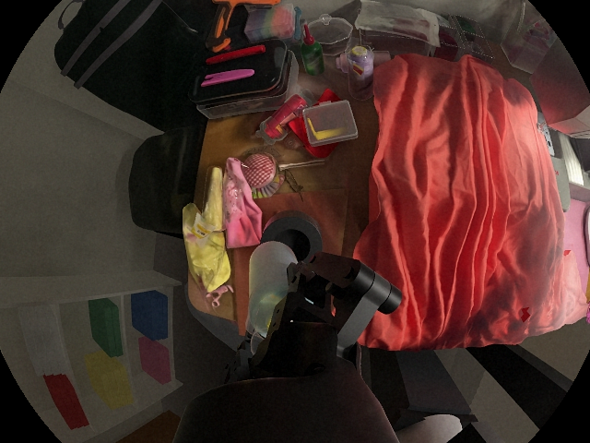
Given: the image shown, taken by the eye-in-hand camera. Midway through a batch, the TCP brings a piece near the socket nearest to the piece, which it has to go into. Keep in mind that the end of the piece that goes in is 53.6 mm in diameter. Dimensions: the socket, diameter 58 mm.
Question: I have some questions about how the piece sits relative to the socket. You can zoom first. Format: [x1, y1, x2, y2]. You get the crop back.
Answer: [200, 170, 350, 320]
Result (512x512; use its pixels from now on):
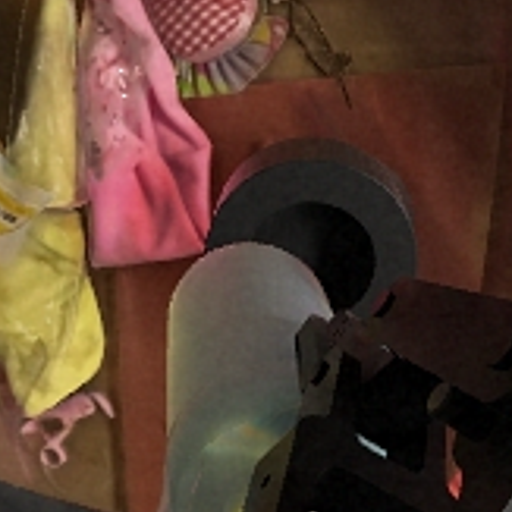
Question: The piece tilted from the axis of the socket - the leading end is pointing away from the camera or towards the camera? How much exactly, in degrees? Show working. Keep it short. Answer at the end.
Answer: If it were straight, the piece would be seen about 27° from end-on
It's seen about 23° from end-on
Its tail end leans 27 - 23 = 4° towards the camera, so its leading end points away from the camera
Final answer: away, 4 degrees
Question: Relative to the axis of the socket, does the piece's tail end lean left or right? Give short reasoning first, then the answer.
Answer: Leading end at [247, 313]
50 mm back along its center line: [261, 381]
If it were straight, that would be at [234, 393]
The difference has a component of 25.5 px right
At about 3.56 px/mm, that's 25.5 / 3.56 = 7.2 mm
Its tail end leans asin(7.2 / 50) = 8° that way, so its leading end points left
Final answer: right
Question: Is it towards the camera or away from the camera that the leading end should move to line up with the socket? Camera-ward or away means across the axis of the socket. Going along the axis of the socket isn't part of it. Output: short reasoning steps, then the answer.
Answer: Leading end at [247, 313], socket at [311, 263]
Gap along the axis ≈ 80.9 mm
Pushed straight in, it lands at [261, 230]
Its miss has a component of 29.3 px towards the camera
Scale that way ≈ 2.09 px/mm
Offset = 29.3 / 2.09 = 14.0 mm
Final answer: away
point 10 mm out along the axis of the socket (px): [311, 272]
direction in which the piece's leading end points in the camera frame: [-0.17, -0.21, 0.96]
